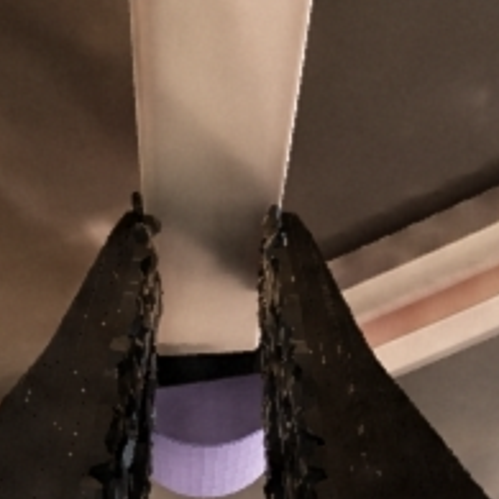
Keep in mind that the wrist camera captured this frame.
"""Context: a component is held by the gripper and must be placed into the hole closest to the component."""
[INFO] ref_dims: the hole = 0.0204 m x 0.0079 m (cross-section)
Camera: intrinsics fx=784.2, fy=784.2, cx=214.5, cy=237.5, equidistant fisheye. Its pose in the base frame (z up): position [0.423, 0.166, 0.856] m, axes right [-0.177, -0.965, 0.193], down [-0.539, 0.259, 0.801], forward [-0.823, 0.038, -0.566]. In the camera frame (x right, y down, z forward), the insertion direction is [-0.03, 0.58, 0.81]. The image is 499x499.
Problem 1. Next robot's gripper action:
Twist the component 6 degrees anticlockwise, as seen from its rear end. Then push it straight in.
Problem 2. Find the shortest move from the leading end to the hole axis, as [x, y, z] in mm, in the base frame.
[-0.1, -0.3, 0.3]
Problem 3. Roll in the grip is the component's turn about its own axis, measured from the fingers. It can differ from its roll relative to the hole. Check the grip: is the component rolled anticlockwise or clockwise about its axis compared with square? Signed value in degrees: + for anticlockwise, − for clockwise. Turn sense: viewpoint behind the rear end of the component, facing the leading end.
5
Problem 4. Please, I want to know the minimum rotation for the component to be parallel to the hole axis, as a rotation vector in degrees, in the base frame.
[0, 0, 0]
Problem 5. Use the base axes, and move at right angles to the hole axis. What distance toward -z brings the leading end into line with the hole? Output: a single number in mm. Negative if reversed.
0
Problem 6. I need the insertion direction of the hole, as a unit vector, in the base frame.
[-0.98, 0.21, 0.00]
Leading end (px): (205, 338)
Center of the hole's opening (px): (206, 360)
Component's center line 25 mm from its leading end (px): (208, 258)
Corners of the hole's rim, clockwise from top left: (148, 349), (257, 333), (265, 371), (154, 387)
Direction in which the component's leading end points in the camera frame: [-0.03, 0.58, 0.82]
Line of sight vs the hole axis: 27 degrees
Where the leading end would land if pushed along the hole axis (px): (204, 359)
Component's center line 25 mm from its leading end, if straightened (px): (208, 258)
